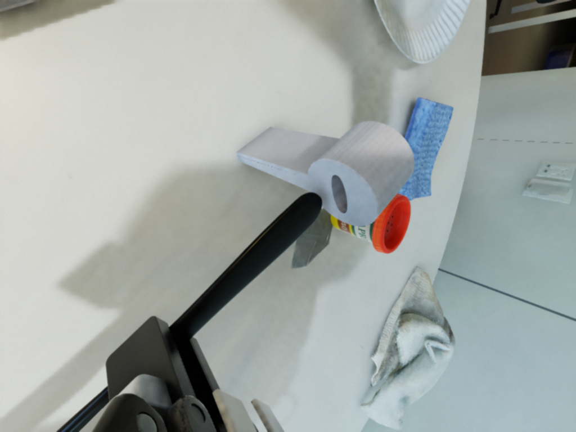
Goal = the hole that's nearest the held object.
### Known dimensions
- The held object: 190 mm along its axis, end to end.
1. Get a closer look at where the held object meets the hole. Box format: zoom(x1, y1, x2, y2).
zoom(160, 90, 380, 310)
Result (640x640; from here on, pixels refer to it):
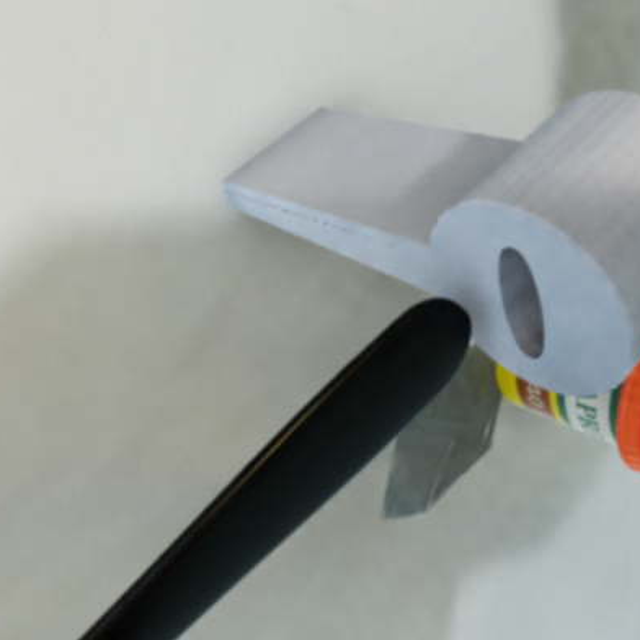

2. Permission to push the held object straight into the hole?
Not yet. Tilt the held object's tail end 8.8° to the near side, pivoting on its leading end. Shift the held object 5 mm right and 4 mm to the near side. Then push it straight in.
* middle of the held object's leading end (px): x=465, y=315
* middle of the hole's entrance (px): x=521, y=306
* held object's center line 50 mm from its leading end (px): x=226, y=545
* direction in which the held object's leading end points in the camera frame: [0.71, -0.67, 0.24]
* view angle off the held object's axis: 68.5°
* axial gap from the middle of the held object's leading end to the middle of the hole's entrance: 6 mm
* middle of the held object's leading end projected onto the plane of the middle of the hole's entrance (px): x=487, y=292
